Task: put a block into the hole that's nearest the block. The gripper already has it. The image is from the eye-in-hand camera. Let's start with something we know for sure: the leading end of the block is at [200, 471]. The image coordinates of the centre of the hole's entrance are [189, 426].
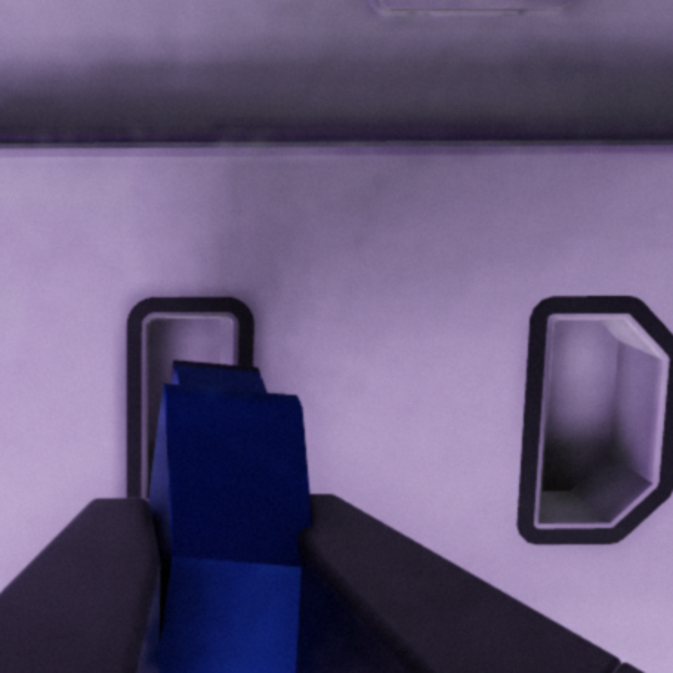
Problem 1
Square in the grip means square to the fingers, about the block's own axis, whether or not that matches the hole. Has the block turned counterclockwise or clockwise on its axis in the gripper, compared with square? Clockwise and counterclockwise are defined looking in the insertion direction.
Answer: Clockwise
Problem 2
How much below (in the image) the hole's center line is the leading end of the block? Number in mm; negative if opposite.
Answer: 0.4
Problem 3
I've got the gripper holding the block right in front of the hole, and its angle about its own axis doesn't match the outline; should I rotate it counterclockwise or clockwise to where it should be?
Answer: Rotate it 6° counterclockwise.
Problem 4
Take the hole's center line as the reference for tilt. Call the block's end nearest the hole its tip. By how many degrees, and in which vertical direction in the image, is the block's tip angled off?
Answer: 10° up
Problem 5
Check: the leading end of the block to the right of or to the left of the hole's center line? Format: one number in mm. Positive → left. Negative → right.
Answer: 0.3
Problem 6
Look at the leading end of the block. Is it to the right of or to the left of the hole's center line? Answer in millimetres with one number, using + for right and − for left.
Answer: -0.3
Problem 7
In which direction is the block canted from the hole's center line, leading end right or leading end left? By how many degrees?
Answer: 0 degrees
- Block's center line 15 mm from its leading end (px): [218, 555]
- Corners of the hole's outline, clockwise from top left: [147, 318], [233, 317], [229, 532], [146, 532]
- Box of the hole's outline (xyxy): [146, 317, 233, 532]
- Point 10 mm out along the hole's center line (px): [198, 451]
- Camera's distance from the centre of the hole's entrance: 13.7 cm
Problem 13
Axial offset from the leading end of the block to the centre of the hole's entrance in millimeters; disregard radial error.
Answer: Can't tell exactly when looking along the axis: roughly 6 to 21 mm. A side view would settle it.
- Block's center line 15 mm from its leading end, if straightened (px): [218, 521]
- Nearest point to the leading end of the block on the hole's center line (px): [204, 466]
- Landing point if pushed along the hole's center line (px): [186, 431]
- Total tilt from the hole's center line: 10 degrees
